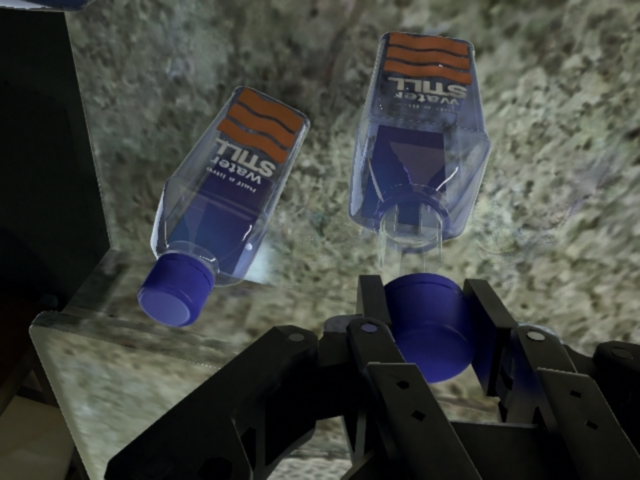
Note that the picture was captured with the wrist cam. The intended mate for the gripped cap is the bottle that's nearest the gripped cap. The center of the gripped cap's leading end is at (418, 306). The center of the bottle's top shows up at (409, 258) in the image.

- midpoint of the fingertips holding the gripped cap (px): (417, 305)
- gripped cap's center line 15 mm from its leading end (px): (423, 340)
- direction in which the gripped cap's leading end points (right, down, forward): [0.05, -0.63, 0.77]
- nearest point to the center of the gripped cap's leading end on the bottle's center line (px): (406, 305)
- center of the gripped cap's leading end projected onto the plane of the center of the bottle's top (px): (420, 258)

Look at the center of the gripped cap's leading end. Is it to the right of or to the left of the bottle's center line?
right

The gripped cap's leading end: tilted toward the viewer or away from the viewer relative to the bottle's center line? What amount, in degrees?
0°

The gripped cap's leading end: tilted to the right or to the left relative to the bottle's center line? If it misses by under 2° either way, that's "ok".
left

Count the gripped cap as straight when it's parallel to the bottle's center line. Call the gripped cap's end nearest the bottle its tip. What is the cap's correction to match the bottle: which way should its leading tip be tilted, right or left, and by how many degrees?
Right, 8 degrees
